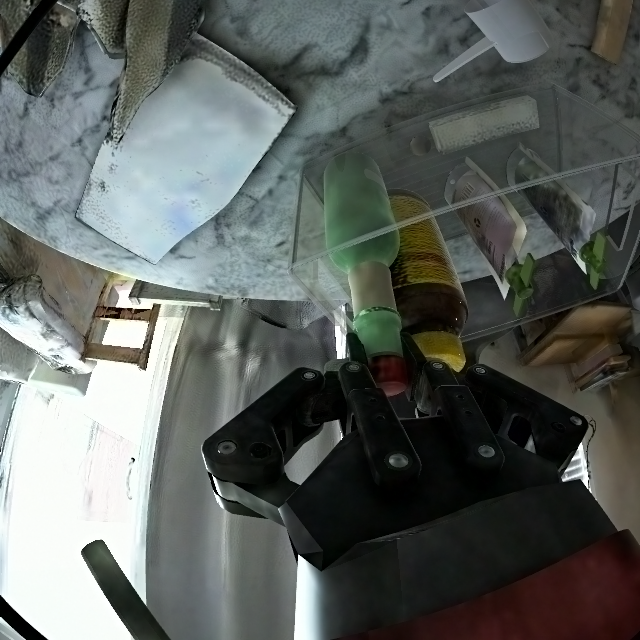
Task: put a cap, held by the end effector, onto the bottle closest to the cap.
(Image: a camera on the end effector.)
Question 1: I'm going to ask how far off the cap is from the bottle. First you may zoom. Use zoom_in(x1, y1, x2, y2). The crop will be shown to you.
zoom_in(320, 320, 420, 420)
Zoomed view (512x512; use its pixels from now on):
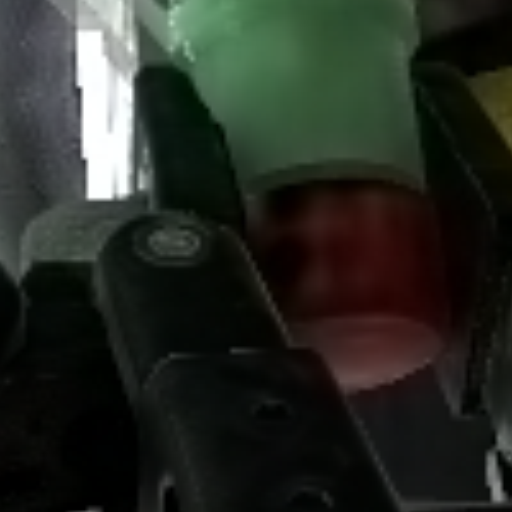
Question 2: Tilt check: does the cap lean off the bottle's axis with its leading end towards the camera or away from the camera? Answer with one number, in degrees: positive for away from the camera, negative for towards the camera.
-1
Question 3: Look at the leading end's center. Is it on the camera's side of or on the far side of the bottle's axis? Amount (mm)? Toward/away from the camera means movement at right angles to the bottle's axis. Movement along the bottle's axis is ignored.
2 mm to the far side
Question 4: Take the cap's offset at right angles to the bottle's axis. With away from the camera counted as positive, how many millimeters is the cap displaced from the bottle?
2 mm
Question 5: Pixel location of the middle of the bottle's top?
[317, 215]
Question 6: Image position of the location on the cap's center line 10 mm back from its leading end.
[328, 325]
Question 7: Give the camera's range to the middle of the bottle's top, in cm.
15.6 cm
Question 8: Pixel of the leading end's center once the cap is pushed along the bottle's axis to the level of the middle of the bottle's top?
[316, 226]
